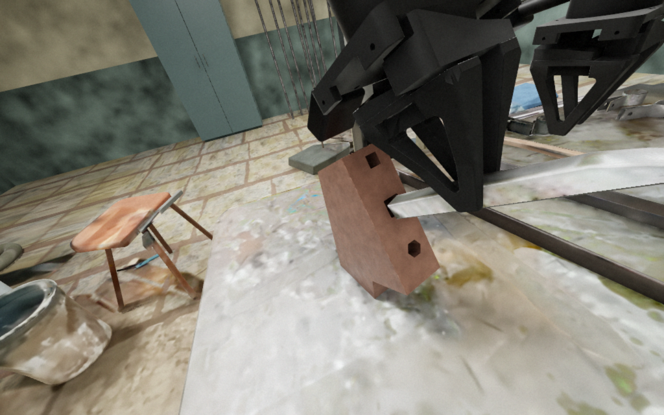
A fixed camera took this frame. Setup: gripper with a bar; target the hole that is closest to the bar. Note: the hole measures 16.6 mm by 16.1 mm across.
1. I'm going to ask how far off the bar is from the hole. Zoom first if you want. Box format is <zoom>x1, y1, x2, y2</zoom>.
<zoom>340, 170, 440, 270</zoom>
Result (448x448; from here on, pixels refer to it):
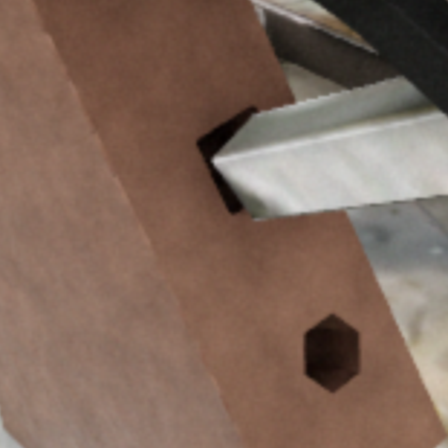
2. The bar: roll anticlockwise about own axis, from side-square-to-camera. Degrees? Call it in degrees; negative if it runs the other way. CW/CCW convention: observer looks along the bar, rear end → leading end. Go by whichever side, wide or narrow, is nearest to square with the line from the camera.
30
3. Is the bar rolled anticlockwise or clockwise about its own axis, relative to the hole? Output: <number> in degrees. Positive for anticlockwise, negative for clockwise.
11
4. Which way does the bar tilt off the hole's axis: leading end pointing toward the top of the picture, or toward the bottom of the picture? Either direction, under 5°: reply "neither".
neither
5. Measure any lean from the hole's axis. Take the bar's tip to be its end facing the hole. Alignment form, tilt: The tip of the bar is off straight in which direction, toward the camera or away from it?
The tip is off straight by 3° toward the camera.
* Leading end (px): (252, 167)
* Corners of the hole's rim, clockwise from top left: (194, 140), (254, 103), (288, 178), (230, 217)
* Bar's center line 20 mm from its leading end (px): (328, 154)
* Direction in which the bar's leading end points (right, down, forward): [-0.43, 0.12, 0.90]
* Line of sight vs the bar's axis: 41°
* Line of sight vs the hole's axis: 37°
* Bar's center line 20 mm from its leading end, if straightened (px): (323, 161)
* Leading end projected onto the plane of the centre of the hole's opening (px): (241, 168)
